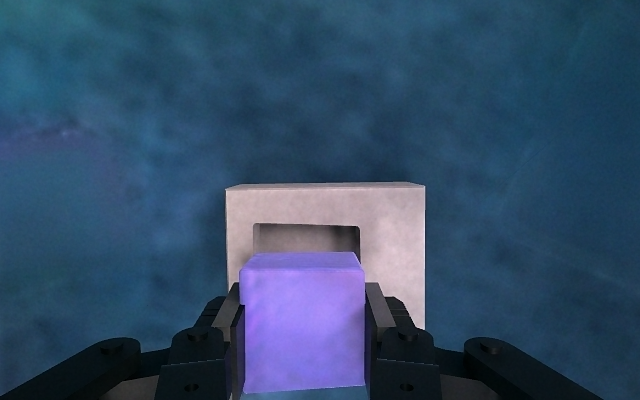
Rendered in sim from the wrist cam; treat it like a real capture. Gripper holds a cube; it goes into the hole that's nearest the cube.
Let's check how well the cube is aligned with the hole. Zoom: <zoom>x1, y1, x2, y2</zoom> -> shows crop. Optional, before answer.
<zoom>180, 170, 410, 400</zoom>
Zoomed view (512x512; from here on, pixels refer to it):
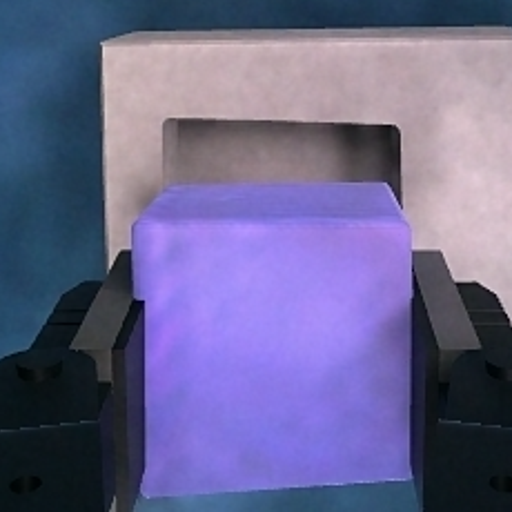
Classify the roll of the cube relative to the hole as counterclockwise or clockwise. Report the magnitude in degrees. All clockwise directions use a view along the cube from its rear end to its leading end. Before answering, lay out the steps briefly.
Across its leading end, its midline runs from (166, 292) to (395, 280)
Matched to the hole, that would run from (166, 288) to (395, 284)
So it's rolled about 2° counterclockwise
So: counterclockwise, 2°
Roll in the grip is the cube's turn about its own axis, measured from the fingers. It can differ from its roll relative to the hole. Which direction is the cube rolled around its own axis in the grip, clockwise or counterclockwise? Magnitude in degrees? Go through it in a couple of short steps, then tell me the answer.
Across its leading end, its midline runs from (166, 292) to (395, 280)
Square in the fingers, that would run from (166, 286) to (395, 286)
So it's rolled about 3° counterclockwise
So: counterclockwise, 3°
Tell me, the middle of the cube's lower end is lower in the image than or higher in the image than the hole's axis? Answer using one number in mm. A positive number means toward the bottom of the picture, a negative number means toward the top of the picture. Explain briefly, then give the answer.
Leading end at (281, 286), hole at (282, 233)
Gap along the axis ≈ 13.3 mm
Pushed straight in, it lands at (282, 264)
Its miss has a component of 30.8 px toward the bottom of the picture
Scale that way ≈ 5.49 px/mm
Offset = 30.8 / 5.49 = 5.6 mm
So: +5.6
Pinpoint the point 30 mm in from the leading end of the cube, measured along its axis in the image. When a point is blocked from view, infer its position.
(277, 345)
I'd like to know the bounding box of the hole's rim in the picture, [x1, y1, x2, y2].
[157, 115, 404, 350]
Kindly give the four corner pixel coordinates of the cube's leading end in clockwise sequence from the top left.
(160, 184), (390, 173), (400, 387), (172, 399)
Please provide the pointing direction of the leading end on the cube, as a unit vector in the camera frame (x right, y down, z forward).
[-0.01, -0.05, 1.00]
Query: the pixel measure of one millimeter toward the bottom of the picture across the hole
5.5
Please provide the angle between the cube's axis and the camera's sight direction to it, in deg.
15°
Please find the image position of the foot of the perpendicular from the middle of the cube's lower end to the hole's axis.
(280, 253)
